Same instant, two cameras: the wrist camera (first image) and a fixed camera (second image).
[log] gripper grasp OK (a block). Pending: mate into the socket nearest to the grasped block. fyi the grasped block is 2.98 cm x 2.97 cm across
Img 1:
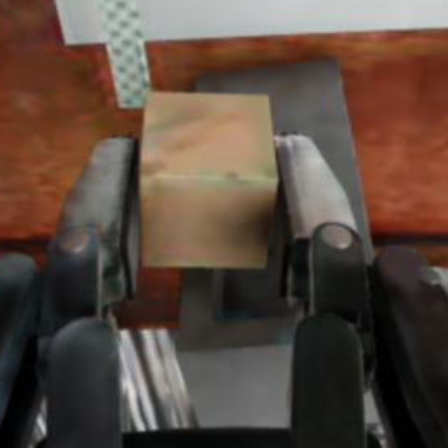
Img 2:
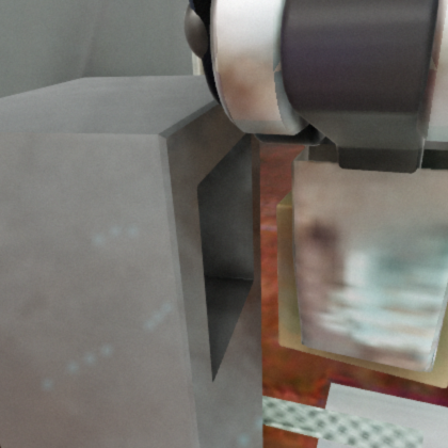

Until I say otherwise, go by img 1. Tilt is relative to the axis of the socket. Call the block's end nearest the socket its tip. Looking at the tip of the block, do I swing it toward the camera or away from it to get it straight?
Toward

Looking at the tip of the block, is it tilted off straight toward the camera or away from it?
Away

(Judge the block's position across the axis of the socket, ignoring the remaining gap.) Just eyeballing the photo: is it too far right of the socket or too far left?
It's too far left.

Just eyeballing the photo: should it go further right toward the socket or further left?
It should go further right.

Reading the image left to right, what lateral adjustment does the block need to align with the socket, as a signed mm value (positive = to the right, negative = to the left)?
+16 mm

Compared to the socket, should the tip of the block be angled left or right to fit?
Right.

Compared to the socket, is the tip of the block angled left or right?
Left.

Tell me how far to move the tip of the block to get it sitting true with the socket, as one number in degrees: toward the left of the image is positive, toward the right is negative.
-12°

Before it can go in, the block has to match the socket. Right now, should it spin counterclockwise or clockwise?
clockwise

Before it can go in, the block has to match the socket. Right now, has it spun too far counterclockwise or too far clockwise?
counterclockwise

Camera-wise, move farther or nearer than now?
Nearer
